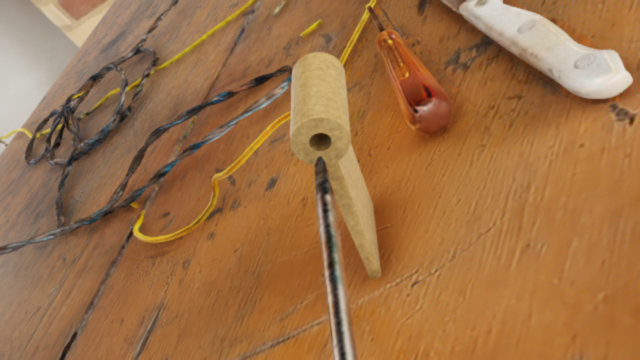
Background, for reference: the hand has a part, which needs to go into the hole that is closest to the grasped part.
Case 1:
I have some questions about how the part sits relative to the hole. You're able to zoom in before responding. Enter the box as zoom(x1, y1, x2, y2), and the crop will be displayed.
zoom(260, 120, 360, 220)
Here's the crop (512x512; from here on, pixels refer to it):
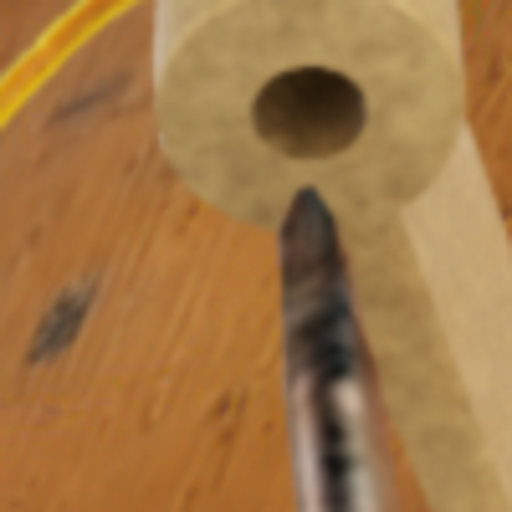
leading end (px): x=307, y=191
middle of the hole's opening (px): x=309, y=113
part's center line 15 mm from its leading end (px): x=329, y=357
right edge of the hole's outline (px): x=367, y=111
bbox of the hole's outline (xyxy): [252, 66, 367, 159]
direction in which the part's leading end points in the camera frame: [-0.08, -0.64, 0.76]
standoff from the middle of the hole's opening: 7.9 mm
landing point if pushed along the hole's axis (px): x=305, y=113
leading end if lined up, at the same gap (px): x=312, y=191
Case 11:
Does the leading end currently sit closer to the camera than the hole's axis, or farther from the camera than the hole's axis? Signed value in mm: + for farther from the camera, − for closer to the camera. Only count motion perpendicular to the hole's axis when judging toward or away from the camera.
0.0
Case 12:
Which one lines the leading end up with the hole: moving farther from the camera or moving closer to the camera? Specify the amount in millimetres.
0.0 mm
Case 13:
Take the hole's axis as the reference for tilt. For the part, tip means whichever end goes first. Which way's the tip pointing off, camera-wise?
Toward the camera.
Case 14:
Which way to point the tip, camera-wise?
Away from the camera.
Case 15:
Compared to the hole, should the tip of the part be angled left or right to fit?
Right.
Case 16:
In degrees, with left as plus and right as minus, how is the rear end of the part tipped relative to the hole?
-4°
